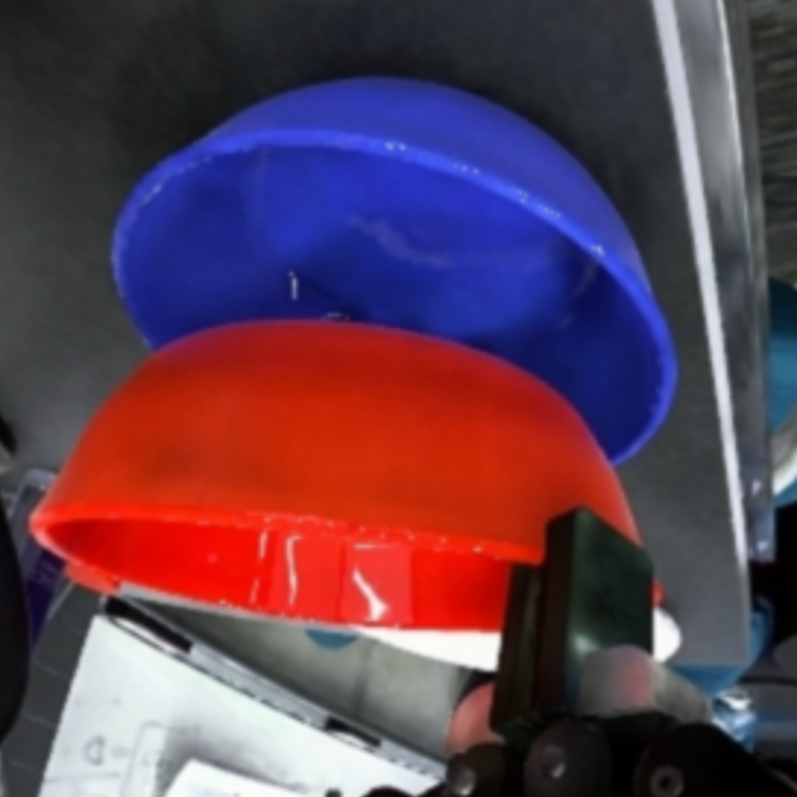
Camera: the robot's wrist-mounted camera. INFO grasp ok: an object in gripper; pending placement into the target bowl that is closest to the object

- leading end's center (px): (360, 411)
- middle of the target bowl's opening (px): (378, 361)
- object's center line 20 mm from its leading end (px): (351, 492)
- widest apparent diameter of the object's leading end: 422 px
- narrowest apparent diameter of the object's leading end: 152 px
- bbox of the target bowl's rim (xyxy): [122, 147, 657, 491]
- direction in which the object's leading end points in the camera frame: [0.02, -0.89, 0.45]
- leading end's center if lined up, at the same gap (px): (366, 400)
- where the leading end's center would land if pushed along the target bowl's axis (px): (372, 374)

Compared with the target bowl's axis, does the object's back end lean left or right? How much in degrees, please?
10° right

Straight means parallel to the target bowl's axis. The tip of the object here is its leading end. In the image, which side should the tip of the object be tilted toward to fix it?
Right

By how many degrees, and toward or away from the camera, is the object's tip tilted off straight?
7 degrees, toward the camera.

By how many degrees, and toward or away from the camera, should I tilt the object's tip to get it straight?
7 degrees, away from the camera.

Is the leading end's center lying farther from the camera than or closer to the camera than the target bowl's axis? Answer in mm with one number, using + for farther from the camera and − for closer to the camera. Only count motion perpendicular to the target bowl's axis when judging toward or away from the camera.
6

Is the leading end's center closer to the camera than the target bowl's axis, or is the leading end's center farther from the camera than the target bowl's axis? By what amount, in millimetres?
6 mm farther
